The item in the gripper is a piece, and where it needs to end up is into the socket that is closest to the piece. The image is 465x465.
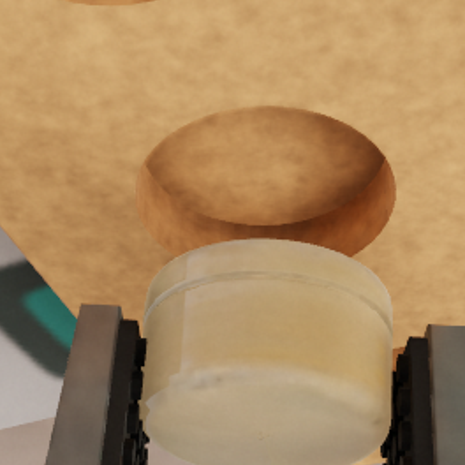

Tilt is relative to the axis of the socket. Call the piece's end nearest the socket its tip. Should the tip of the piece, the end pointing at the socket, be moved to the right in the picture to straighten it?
No

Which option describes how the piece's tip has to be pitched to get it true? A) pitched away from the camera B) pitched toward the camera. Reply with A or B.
A
